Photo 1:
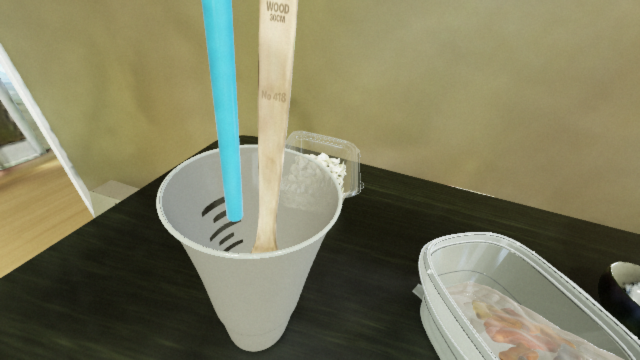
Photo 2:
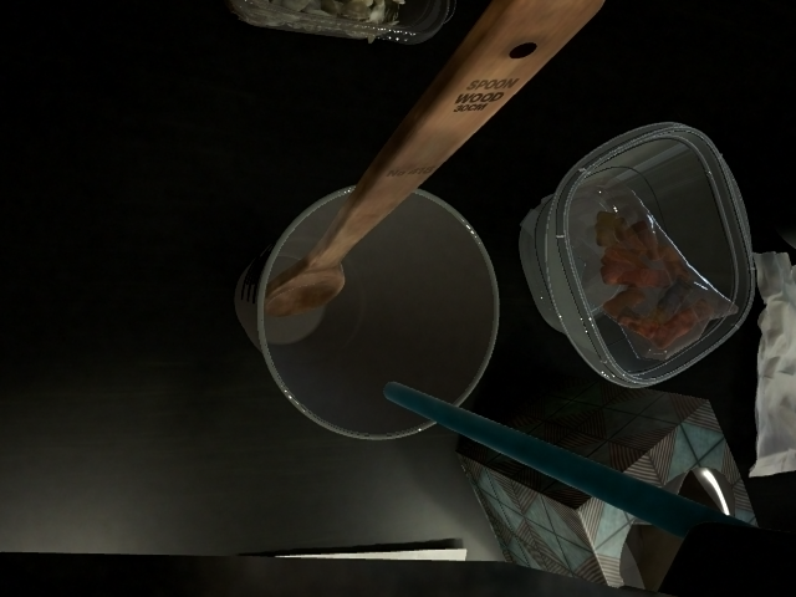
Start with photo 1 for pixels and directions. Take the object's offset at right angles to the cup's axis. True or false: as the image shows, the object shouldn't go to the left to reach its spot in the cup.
True

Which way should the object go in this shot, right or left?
It should go right.

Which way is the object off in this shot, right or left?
It's off to the left.

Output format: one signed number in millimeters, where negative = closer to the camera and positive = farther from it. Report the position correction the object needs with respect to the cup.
27
